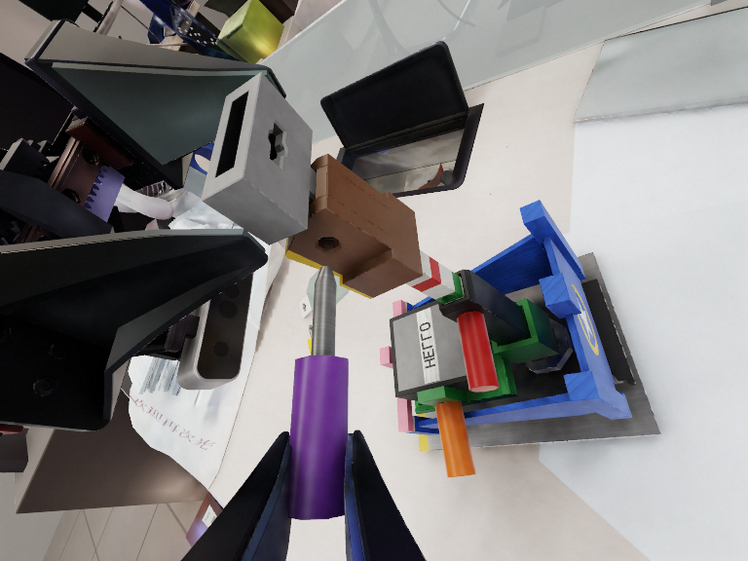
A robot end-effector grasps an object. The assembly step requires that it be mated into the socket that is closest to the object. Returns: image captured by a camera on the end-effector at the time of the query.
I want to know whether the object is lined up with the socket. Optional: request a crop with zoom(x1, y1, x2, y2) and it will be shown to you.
zoom(270, 200, 430, 360)
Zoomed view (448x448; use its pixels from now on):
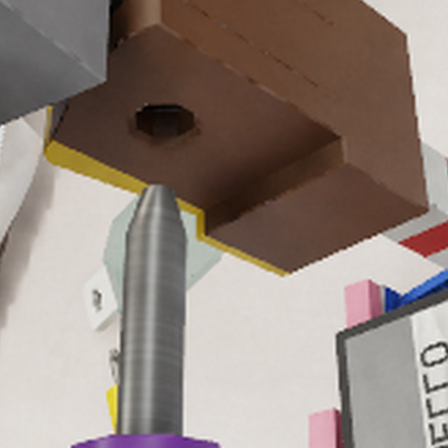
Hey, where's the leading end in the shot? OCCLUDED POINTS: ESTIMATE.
x=158, y=189
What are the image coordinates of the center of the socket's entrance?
x=164, y=125
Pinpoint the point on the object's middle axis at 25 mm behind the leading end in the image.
x=150, y=401
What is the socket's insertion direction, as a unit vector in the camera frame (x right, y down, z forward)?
[-0.05, -0.87, 0.49]
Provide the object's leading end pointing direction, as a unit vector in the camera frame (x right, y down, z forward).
[-0.02, -0.92, 0.40]
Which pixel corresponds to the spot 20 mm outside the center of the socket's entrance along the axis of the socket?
x=162, y=268
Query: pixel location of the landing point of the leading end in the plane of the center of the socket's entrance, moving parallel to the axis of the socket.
x=159, y=111
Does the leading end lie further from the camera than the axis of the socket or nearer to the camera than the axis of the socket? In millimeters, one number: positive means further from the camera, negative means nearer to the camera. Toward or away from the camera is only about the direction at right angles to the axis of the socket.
-3.0
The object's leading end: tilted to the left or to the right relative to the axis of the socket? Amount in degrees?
Right, 1°
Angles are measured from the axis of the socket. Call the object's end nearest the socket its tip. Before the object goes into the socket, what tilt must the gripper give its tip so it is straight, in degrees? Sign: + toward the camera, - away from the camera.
-6°
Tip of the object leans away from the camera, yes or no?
No
